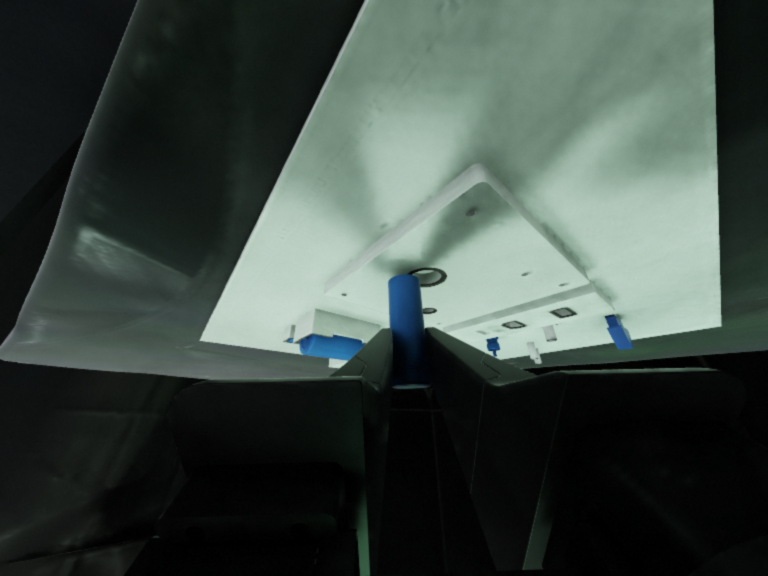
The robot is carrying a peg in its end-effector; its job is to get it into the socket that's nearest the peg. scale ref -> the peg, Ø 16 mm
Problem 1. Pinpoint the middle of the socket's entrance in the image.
(425, 278)
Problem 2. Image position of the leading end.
(403, 281)
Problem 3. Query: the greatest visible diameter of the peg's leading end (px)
32 px
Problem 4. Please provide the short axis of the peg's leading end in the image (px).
15 px
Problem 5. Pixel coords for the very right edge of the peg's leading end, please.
(419, 280)
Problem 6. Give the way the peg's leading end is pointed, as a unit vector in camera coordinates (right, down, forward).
[-0.02, -0.89, 0.45]
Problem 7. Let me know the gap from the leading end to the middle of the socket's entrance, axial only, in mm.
6.1 mm
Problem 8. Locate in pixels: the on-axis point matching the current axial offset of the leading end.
(426, 288)
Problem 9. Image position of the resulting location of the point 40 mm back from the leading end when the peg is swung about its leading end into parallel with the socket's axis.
(406, 363)
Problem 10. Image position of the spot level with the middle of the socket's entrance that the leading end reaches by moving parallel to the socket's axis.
(403, 271)
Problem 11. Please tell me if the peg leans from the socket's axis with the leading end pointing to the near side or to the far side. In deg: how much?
0°
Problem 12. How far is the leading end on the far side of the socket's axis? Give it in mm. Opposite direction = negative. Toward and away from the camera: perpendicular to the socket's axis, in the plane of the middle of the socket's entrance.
-9.3
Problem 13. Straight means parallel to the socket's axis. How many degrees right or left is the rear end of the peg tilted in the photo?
2° right.
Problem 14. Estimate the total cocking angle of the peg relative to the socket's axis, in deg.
2°
